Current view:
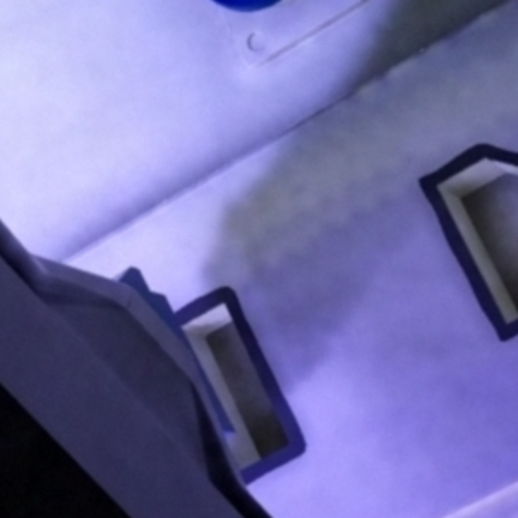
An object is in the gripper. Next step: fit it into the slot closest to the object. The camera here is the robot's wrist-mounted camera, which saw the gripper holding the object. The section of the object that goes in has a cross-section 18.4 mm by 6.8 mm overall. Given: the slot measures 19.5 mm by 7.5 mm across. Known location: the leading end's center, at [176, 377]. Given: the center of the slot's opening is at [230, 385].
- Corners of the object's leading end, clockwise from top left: [117, 323], [164, 293], [236, 433], [188, 461]
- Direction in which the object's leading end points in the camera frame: [0.45, 0.08, 0.89]
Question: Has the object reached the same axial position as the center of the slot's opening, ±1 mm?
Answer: No
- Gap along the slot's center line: 13.0 mm
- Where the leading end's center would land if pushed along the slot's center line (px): [217, 384]
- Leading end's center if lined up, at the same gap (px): [189, 378]
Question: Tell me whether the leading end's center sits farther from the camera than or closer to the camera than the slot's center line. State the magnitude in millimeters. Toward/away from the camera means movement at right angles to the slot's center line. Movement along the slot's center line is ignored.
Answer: 1.7 mm farther
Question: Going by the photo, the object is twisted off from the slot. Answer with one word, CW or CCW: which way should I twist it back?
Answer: CW
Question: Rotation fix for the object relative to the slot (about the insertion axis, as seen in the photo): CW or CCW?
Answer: CW
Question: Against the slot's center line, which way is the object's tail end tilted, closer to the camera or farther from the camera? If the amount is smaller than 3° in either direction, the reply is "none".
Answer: none
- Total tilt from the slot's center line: 1°
